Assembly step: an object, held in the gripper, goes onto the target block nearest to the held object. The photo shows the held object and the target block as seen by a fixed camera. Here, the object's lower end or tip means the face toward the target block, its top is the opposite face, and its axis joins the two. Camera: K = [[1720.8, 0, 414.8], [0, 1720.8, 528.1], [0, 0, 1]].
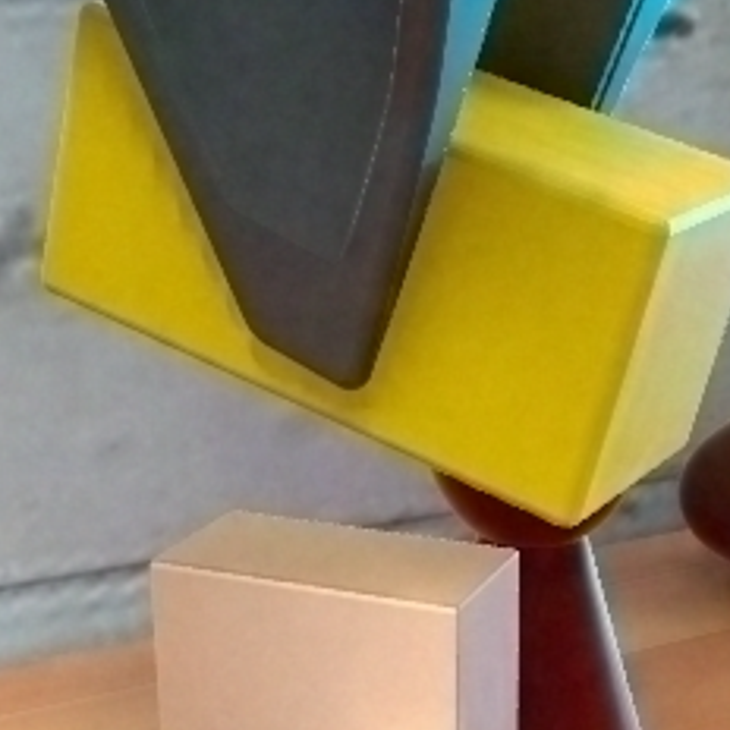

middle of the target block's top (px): [332, 554]
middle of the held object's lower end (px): [363, 369]
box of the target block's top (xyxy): [142, 508, 519, 608]
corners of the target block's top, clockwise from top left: [142, 561], [226, 508], [519, 547], [456, 608]
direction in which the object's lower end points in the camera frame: [-0.23, 0.87, 0.44]
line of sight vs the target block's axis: 69.7°
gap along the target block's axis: 11.5 mm
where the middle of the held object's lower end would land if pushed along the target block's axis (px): [365, 481]
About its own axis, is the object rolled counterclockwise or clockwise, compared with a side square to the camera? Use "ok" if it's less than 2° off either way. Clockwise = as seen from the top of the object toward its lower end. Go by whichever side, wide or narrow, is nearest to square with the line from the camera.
clockwise
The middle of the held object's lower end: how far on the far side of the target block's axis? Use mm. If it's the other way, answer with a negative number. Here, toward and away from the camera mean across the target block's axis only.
21.0
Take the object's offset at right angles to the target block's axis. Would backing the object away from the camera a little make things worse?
Yes
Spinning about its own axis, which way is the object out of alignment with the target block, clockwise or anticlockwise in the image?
It's out clockwise.
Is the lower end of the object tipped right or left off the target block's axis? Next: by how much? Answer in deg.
left, 13.3°
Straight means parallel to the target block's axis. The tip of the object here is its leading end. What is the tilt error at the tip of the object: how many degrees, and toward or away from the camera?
8.3° away from the camera
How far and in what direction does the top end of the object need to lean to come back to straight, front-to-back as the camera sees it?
8.3° away from the camera
